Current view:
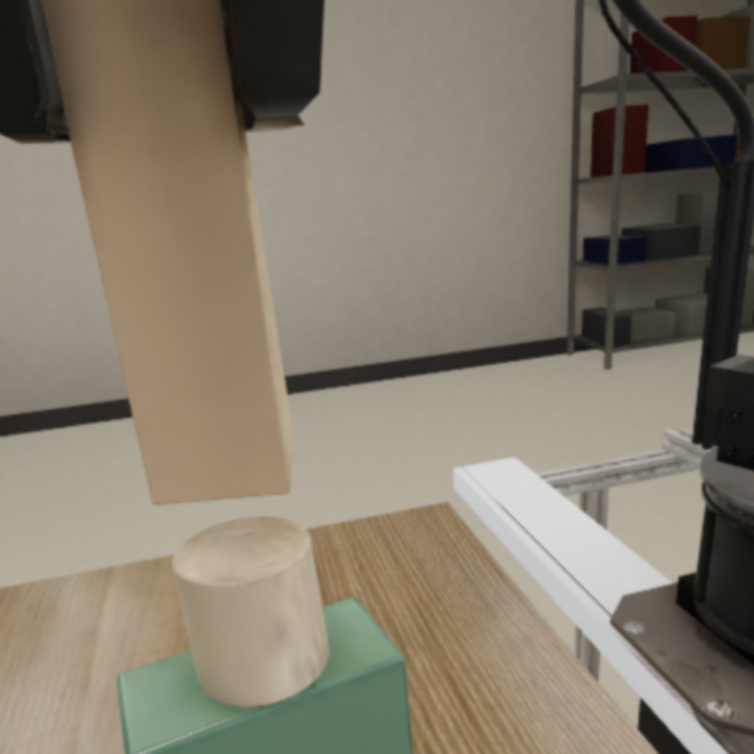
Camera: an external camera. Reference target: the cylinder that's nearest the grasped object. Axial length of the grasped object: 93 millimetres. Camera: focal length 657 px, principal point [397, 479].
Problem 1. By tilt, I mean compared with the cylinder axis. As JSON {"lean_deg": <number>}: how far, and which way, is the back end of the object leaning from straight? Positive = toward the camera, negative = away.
{"lean_deg": 4}
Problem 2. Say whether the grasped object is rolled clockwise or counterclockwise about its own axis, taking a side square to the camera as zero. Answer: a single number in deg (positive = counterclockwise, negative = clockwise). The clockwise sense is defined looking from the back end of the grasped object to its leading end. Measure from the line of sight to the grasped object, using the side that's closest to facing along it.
-14
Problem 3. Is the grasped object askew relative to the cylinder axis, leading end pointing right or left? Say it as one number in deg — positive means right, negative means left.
0
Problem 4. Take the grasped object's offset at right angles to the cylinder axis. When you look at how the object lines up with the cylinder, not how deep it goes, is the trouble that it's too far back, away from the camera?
Yes
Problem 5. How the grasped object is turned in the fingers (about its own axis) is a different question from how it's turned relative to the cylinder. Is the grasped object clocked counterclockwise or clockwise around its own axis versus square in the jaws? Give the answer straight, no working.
Clockwise
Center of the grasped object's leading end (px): [228, 479]
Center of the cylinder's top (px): [241, 545]
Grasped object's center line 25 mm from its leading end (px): [205, 366]
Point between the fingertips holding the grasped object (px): [164, 149]
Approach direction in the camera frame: [0.08, 0.92, 0.39]
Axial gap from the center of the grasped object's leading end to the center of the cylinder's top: 13 mm
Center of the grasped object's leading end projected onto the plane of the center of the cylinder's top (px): [239, 532]
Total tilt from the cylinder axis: 4°
